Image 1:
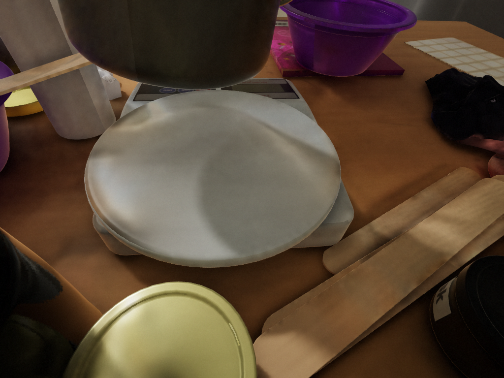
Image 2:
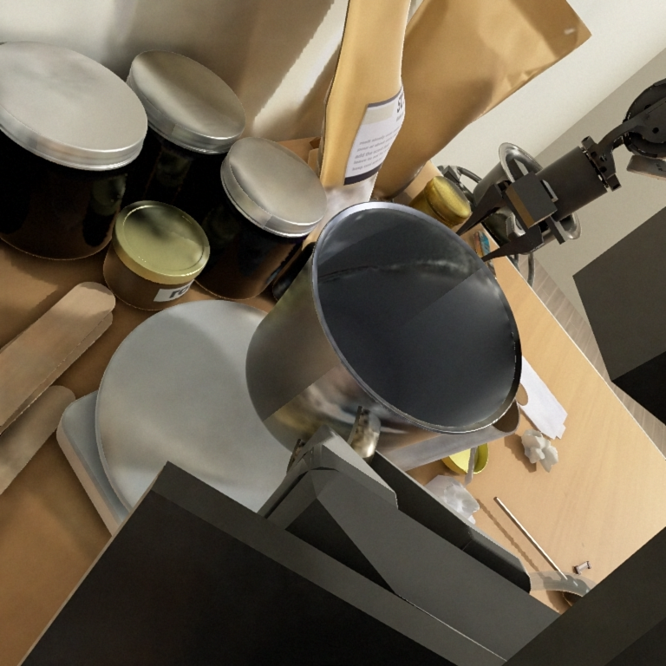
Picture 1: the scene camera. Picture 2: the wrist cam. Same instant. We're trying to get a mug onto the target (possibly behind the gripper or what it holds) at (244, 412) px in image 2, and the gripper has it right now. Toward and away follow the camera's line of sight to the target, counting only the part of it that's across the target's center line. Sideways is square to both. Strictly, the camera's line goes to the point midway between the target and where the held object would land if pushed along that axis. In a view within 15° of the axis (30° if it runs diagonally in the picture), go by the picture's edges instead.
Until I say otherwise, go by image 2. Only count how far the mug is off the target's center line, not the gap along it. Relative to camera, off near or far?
Far

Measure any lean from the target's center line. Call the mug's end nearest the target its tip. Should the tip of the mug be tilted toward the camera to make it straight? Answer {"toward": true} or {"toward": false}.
{"toward": true}

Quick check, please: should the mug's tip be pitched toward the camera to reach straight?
Yes

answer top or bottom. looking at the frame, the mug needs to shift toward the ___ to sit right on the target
top

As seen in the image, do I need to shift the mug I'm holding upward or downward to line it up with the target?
upward
